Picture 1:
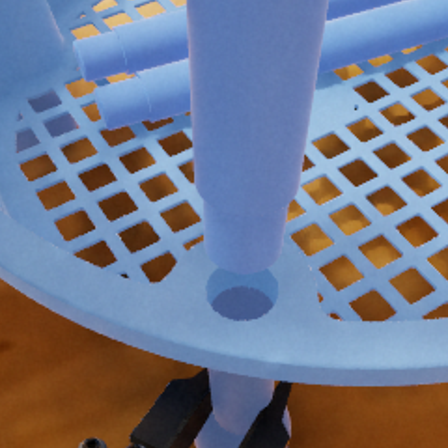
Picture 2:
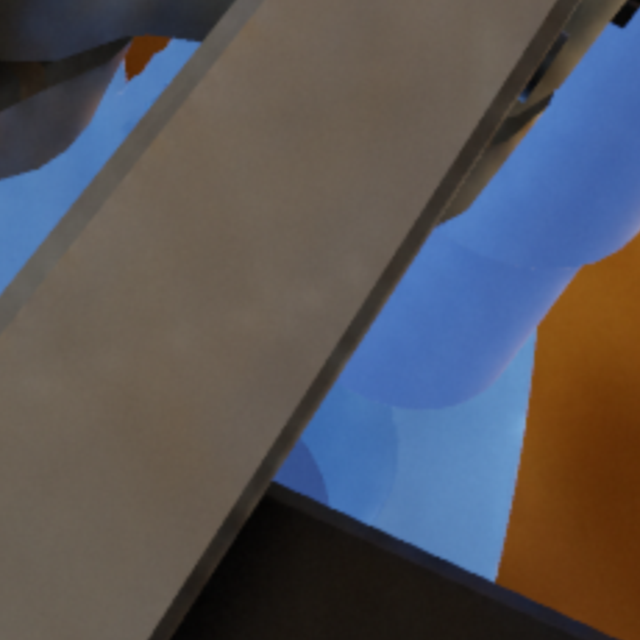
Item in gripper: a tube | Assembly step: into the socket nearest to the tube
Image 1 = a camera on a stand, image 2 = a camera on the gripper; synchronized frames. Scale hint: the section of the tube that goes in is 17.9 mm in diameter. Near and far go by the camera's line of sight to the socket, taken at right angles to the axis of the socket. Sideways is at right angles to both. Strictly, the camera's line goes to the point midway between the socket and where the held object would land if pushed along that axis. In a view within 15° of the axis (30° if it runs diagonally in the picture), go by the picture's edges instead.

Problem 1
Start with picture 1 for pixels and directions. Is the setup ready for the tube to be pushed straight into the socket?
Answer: Not yet. Tilt the tube's top 3 deg toward the viewer, pivoting on its lower end. Shift the tube 1 mm away from the viewer. Then guide it straight in.
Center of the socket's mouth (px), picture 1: [242, 289]
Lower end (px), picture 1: [243, 246]
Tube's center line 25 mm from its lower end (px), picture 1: [248, 159]
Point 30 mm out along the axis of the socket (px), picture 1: [242, 210]
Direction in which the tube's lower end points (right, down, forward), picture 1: [-0.04, 0.54, 0.84]
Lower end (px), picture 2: [391, 295]
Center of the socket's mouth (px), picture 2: [278, 427]
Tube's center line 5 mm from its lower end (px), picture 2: [419, 254]
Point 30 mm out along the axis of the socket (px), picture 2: [457, 208]
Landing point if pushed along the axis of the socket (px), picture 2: [284, 425]
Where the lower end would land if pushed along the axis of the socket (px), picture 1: [243, 291]

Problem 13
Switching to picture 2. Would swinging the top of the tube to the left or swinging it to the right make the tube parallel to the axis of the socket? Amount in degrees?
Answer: 4 deg right

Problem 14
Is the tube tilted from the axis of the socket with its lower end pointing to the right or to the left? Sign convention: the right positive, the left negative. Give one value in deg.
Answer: 4
